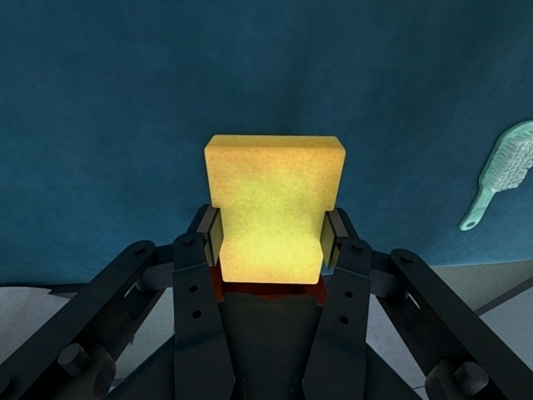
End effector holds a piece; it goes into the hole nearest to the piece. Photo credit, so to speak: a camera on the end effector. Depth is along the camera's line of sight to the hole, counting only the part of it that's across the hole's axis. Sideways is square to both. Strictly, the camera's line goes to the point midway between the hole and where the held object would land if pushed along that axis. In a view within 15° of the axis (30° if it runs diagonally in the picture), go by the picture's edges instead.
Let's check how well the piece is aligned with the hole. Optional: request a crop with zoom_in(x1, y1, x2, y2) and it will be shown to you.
zoom_in(140, 60, 430, 350)
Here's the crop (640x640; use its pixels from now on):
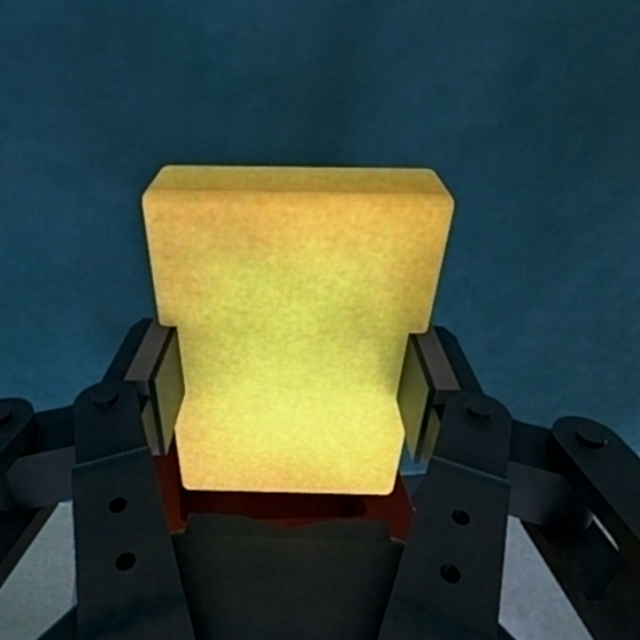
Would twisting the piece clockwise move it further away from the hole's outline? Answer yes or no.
Yes
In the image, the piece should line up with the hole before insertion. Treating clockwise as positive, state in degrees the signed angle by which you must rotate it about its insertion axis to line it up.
-13°
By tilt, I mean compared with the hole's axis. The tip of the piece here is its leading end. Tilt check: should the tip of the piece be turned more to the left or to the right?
left
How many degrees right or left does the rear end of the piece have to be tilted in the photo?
18° right.
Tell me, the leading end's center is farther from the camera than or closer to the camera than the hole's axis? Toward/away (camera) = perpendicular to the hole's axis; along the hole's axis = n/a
Closer
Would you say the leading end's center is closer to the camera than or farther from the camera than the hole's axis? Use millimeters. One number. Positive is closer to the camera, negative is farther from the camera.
1.2
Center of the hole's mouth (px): (275, 489)
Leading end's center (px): (287, 468)
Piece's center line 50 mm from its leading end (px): (287, 352)
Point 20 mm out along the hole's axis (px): (292, 459)
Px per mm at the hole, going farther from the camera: 2.4
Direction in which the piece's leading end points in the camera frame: [0.01, 0.83, 0.56]
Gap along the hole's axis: 16.0 mm
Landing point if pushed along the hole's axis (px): (274, 492)
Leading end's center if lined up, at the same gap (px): (288, 465)
